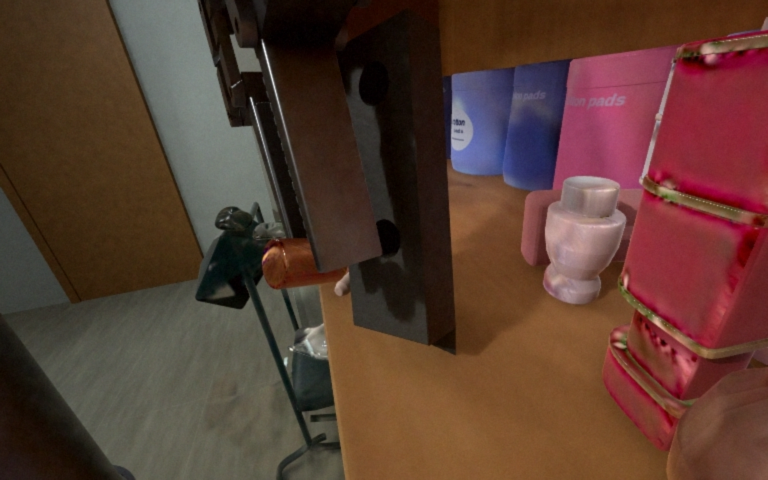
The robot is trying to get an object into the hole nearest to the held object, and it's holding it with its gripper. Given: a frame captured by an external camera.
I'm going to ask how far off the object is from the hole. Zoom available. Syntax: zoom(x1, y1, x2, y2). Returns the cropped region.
zoom(230, 140, 450, 360)
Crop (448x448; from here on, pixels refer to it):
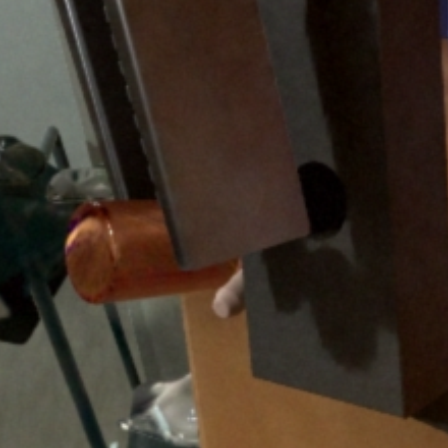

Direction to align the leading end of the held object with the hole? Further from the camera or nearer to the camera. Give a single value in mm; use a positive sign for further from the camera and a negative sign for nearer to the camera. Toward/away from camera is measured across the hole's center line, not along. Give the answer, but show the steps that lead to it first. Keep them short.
Leading end at (214, 244), hole at (315, 201)
Gap along the axis ≈ 26.0 mm
Pushed straight in, it lands at (310, 221)
Its miss has a component of 9.6 px further from the camera
Scale that way ≈ 3.6 px/mm
Offset = 9.6 / 3.6 = 2.7 mm
=> -2.7

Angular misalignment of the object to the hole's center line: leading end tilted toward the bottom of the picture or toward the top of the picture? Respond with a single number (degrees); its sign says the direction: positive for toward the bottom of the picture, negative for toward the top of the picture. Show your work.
Leading end at (214, 244)
20 mm back along its center line: (113, 251)
If it were straight, that would be at (116, 268)
The difference has a component of 17.3 px toward the top of the picture
At about 6.42 px/mm, that's 17.3 / 6.42 = 2.7 mm
Its back end leans asin(2.7 / 20) = 8° that way, so its leading end points toward the bottom of the picture
=> +8

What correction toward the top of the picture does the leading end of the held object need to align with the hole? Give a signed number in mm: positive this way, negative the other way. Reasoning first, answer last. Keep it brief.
Leading end at (214, 244), hole at (315, 201)
Gap along the axis ≈ 26.0 mm
Pushed straight in, it lands at (310, 221)
Its miss has a component of 18.4 px toward the bottom of the picture
Scale that way ≈ 4.85 px/mm
Offset = 18.4 / 4.85 = 3.8 mm
=> +3.8
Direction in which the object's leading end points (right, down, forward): [0.67, 0.00, 0.74]
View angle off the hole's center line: 42°
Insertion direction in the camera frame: [0.65, -0.14, 0.74]
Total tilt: 8°
